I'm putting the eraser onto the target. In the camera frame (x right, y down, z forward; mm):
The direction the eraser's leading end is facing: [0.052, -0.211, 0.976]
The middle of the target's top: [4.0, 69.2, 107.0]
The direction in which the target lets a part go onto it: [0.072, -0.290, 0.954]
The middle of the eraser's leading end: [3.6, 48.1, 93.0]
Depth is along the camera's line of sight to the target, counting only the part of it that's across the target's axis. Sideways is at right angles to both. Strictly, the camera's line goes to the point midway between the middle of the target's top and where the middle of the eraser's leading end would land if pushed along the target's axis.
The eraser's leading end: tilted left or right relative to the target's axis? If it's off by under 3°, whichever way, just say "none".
none
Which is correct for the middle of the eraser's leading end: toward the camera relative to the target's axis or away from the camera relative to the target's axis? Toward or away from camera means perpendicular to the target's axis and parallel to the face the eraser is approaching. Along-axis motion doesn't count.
Toward
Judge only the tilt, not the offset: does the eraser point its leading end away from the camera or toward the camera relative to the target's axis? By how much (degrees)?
Away, 5°
